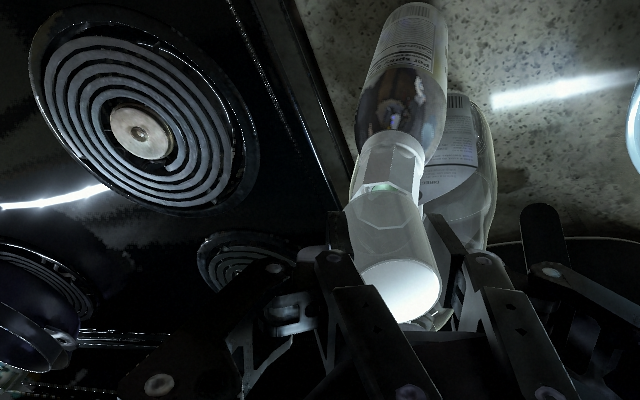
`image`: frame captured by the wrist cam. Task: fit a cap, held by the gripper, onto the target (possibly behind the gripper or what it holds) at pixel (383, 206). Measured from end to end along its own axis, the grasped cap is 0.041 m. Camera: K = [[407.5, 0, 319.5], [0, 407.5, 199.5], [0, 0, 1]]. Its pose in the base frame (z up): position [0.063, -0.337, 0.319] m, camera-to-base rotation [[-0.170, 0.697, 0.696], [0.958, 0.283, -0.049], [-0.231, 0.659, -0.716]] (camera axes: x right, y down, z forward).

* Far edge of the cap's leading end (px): (375, 256)
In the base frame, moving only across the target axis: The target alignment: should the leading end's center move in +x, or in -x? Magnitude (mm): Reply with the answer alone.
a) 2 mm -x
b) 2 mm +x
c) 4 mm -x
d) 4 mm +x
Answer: a
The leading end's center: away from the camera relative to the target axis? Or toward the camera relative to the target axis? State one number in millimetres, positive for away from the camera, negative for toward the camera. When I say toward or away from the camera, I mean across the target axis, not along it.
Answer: 2
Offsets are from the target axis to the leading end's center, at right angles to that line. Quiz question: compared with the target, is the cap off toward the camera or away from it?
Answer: Away from it
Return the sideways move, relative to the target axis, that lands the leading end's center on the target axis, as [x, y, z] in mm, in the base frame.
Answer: [-1.7, 0.1, 0.0]
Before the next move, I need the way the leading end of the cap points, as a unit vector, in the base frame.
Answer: [0.20, -0.21, -0.96]
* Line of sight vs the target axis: 42.9°
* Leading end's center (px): (379, 224)
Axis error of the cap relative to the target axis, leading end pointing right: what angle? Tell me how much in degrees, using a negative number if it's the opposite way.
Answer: -14.0
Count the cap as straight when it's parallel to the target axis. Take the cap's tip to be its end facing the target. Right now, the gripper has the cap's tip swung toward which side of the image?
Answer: Left
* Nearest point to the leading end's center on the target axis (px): (380, 222)
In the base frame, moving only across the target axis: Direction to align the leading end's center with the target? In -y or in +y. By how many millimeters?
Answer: 0 mm
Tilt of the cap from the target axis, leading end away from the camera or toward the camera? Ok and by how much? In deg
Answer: Away, 10.1°
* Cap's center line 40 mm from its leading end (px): (395, 292)
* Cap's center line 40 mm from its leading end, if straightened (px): (365, 301)
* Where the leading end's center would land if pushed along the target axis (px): (382, 209)
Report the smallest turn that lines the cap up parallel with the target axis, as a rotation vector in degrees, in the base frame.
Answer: [12, 12, 0]
